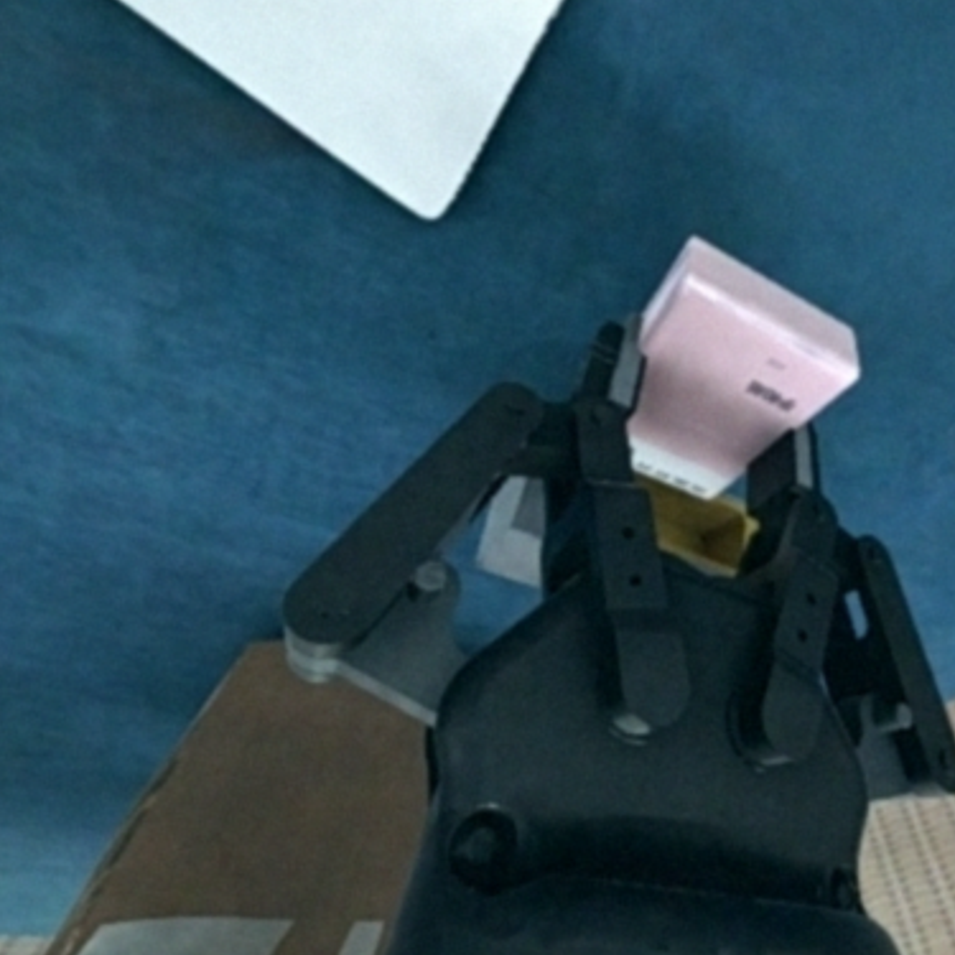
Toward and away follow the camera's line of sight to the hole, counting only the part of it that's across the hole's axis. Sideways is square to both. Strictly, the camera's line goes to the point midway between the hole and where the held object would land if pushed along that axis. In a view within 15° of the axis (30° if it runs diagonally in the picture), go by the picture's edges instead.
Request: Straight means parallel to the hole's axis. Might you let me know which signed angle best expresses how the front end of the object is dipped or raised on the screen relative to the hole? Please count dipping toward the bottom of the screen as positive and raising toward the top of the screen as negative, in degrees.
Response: +6°
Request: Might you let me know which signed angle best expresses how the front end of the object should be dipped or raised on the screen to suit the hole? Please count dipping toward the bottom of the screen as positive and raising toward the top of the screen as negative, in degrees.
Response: -6°
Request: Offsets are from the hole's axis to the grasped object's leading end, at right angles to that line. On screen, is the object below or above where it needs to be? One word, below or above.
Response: above
